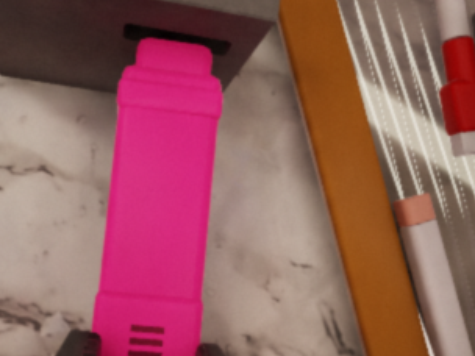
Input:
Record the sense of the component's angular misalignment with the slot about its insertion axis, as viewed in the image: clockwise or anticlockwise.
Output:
anticlockwise
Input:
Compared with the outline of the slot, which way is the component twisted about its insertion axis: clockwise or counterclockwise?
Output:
It's twisted counterclockwise.
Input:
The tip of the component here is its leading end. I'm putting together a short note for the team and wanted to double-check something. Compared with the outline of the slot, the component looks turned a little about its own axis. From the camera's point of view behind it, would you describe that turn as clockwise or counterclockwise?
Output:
Counterclockwise
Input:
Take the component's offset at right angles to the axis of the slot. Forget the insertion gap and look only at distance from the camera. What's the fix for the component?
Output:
Move it toward the camera.
